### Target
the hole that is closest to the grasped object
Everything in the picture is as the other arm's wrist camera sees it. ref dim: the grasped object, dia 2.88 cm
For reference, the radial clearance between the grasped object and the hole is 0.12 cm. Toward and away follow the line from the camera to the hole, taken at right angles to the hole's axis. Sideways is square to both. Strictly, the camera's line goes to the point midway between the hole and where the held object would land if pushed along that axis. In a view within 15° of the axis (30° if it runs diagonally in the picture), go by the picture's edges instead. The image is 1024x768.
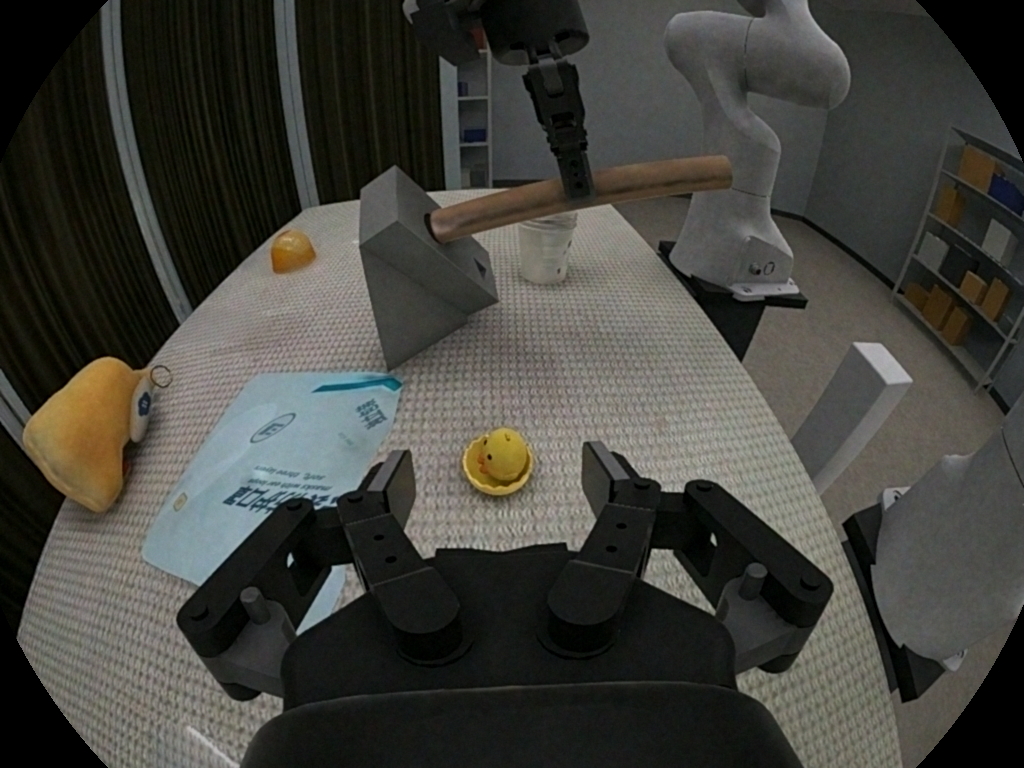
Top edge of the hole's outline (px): [425, 213]
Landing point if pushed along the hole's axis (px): [434, 228]

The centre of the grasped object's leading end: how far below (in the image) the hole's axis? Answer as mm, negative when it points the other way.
-0.2

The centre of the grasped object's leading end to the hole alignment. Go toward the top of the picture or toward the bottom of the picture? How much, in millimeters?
0.2 mm down
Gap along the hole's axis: 2.9 mm

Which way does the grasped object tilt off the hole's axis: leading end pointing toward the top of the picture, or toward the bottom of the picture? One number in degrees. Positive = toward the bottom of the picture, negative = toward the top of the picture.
-12

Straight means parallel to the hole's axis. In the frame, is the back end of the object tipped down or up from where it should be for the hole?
down
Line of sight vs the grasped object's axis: 69 degrees
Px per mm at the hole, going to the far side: 0.4

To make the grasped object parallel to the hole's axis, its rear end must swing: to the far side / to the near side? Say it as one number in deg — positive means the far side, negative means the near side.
0
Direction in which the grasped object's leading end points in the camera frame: [-0.95, 0.14, 0.26]
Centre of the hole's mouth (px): [434, 228]
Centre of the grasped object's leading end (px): [437, 227]
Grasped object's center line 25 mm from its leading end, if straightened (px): [462, 213]

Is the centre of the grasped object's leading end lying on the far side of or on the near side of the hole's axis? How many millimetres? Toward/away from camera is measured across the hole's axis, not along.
Can't tell exactly from this view: somewhere between 3.0 mm to the near side and 7.0 mm to the far side. I'd look again from closer, or from another side.
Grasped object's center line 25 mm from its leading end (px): [464, 219]
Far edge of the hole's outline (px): [440, 225]
